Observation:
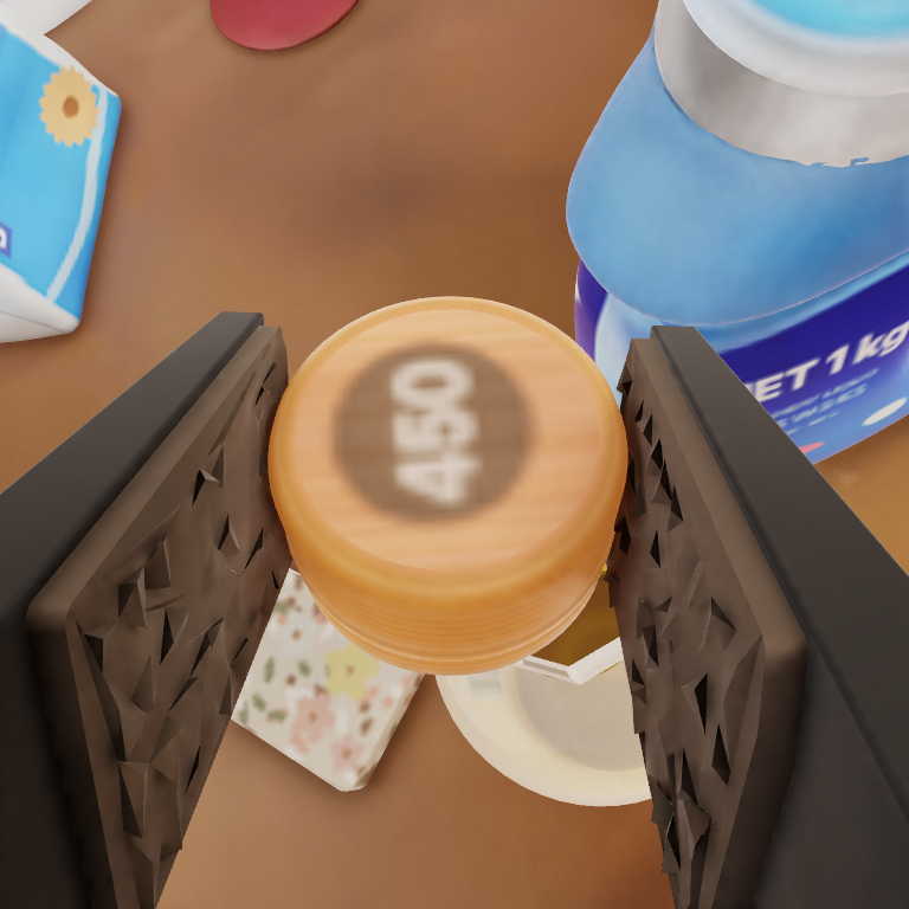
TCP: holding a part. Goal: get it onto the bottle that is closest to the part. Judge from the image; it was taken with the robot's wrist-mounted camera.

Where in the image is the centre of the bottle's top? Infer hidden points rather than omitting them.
(556, 581)
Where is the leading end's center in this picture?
(451, 523)
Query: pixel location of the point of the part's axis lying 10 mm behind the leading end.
(449, 477)
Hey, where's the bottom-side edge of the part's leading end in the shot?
(450, 677)
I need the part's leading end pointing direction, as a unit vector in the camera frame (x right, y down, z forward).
[0.02, 0.49, 0.87]
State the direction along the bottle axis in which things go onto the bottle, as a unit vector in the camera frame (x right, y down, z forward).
[0.22, 0.31, 0.92]
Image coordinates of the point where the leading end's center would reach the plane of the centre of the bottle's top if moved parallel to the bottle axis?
(510, 585)
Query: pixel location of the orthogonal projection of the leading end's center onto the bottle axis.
(515, 516)
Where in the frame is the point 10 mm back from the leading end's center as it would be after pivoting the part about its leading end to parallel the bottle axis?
(427, 497)
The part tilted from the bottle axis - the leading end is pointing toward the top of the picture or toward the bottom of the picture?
down
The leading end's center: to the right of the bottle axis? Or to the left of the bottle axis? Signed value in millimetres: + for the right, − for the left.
-7
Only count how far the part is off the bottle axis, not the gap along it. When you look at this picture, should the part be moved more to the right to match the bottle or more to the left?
right
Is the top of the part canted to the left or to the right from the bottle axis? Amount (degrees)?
right, 11.4 deg
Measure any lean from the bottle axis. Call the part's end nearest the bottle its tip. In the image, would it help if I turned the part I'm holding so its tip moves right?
Yes
